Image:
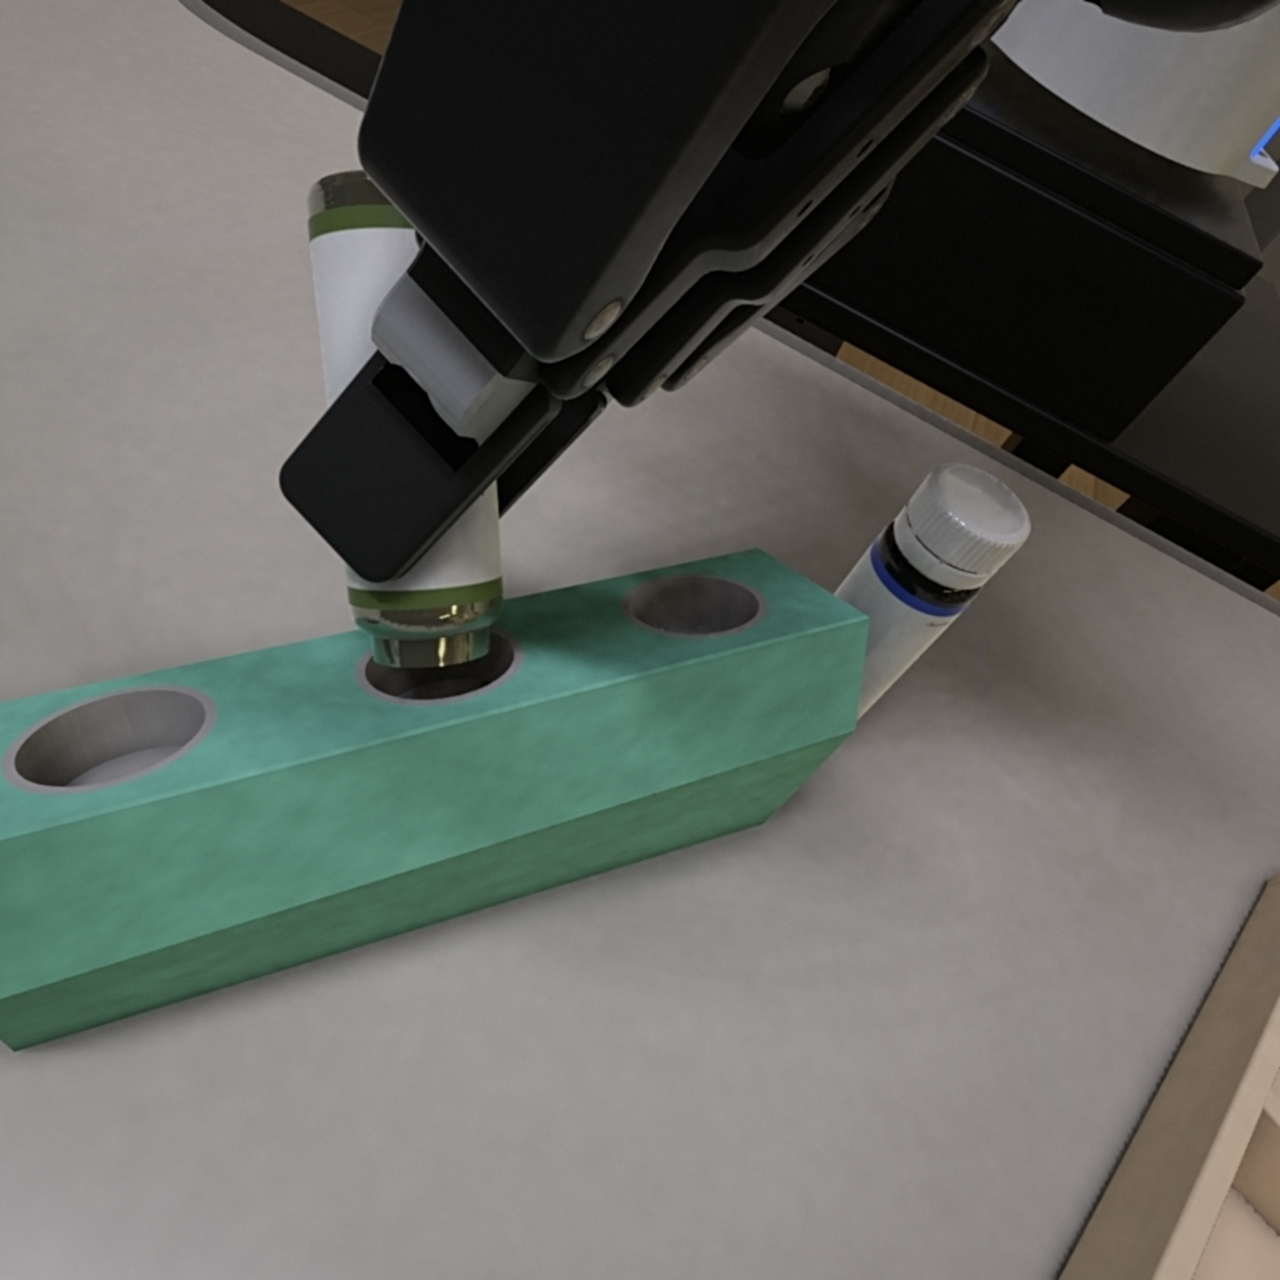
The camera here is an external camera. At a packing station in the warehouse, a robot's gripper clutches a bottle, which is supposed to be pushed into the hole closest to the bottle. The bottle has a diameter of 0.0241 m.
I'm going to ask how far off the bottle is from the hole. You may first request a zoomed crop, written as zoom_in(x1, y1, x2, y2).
zoom_in(80, 160, 820, 900)
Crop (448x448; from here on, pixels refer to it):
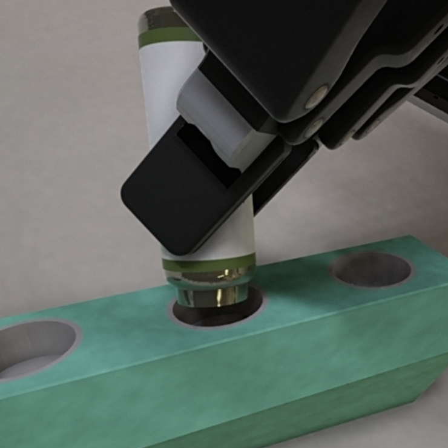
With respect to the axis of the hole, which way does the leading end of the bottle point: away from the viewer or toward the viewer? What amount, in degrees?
toward, 15 deg
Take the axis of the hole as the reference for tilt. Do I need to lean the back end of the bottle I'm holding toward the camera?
Yes.
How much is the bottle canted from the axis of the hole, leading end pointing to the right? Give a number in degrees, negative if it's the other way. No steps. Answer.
-3
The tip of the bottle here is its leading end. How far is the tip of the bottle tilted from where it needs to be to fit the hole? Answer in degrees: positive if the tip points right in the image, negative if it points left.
-3°
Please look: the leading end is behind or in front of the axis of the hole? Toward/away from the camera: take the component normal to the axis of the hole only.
in front
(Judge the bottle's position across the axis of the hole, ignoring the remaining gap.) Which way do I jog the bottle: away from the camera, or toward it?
away
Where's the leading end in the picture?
x=213, y=298
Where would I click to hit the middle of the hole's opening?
x=218, y=303
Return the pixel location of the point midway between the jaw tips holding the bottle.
x=179, y=218
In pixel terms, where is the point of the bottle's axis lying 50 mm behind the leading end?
x=196, y=102
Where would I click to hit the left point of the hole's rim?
x=172, y=309
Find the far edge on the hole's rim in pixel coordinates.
x=215, y=283
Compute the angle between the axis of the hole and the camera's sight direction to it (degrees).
61 deg
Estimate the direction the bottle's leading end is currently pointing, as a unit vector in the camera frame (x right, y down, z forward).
[0.03, 0.97, 0.22]
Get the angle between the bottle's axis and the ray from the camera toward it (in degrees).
77 deg
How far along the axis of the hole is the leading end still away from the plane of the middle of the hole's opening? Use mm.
4 mm
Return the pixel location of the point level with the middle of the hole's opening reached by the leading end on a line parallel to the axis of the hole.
x=215, y=310
